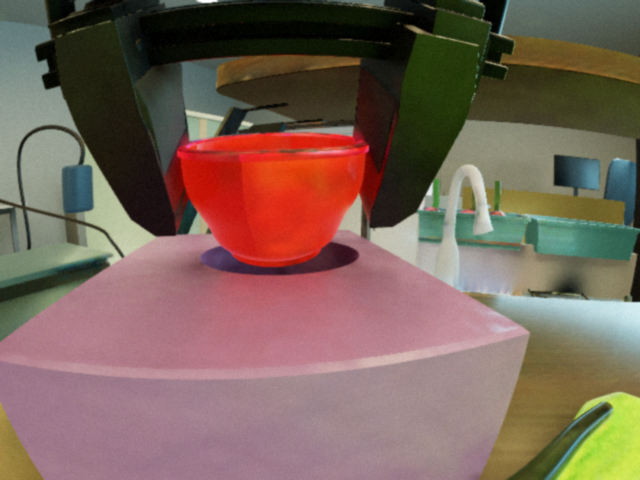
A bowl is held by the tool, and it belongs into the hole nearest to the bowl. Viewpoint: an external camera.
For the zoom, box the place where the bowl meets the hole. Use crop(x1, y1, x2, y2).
crop(110, 70, 420, 380)
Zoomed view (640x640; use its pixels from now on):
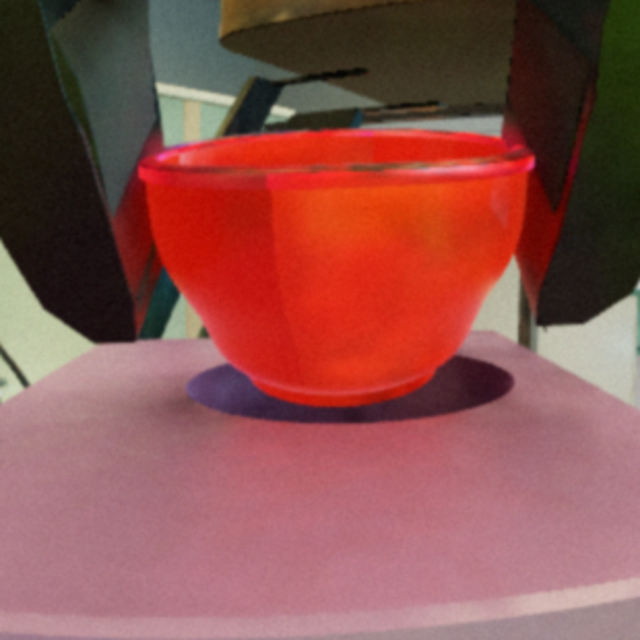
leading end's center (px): (342, 362)
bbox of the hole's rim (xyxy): [187, 348, 513, 423]
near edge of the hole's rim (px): (352, 423)
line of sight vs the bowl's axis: 66 degrees
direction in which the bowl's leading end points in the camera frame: [-0.02, 0.92, 0.39]
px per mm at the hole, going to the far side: 1.6
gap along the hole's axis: 2.7 mm
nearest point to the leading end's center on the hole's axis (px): (349, 357)
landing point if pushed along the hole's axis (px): (342, 382)
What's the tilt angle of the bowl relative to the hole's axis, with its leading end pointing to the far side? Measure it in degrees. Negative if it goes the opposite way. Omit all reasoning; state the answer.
+13
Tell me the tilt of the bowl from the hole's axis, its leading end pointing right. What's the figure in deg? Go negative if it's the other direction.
+1
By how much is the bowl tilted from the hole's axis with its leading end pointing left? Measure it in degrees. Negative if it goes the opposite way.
-1
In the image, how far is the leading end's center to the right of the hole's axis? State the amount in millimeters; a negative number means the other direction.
-1.0
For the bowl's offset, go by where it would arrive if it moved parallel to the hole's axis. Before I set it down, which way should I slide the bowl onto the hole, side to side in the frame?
Right
